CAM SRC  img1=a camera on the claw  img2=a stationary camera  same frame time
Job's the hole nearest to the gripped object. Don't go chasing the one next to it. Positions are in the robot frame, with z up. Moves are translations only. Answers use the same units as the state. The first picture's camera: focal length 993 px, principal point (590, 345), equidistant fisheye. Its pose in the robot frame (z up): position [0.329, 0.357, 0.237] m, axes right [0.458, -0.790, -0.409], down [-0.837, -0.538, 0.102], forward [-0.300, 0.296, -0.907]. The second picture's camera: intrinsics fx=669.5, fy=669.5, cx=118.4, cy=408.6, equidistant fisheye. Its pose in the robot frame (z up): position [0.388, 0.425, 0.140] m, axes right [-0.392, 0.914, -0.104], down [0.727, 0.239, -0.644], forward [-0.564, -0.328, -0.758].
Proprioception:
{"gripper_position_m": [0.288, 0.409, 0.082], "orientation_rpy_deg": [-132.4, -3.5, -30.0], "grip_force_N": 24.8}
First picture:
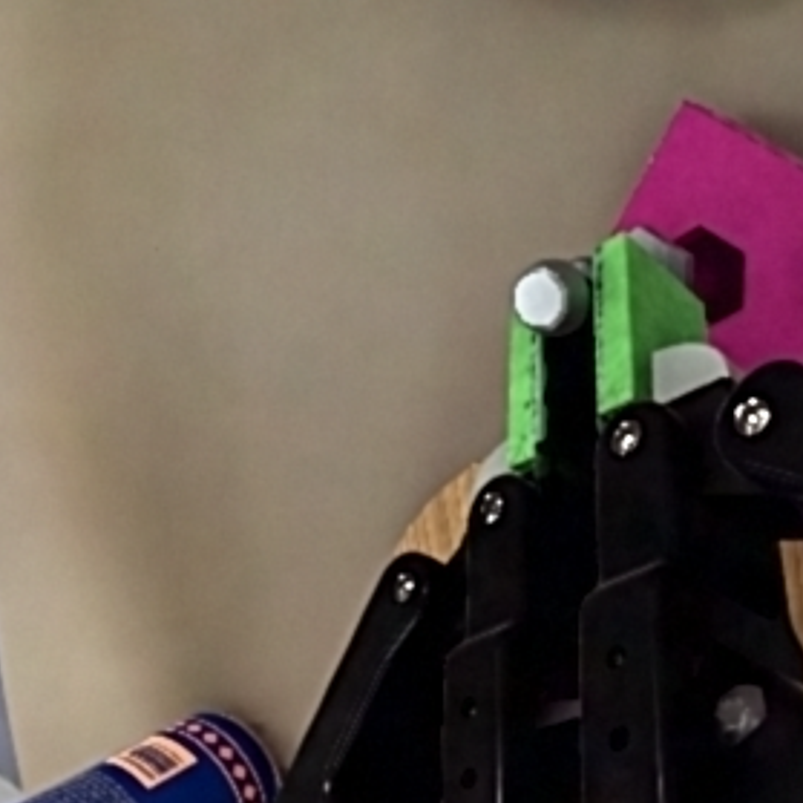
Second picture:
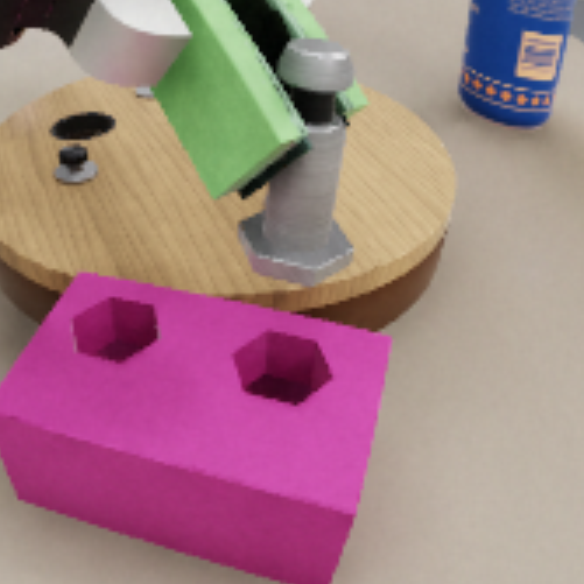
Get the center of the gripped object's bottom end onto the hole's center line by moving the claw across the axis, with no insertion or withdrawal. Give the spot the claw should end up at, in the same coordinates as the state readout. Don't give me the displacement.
[0.288, 0.409, 0.082]
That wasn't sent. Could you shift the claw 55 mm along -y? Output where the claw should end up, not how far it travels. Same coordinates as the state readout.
[0.288, 0.354, 0.082]
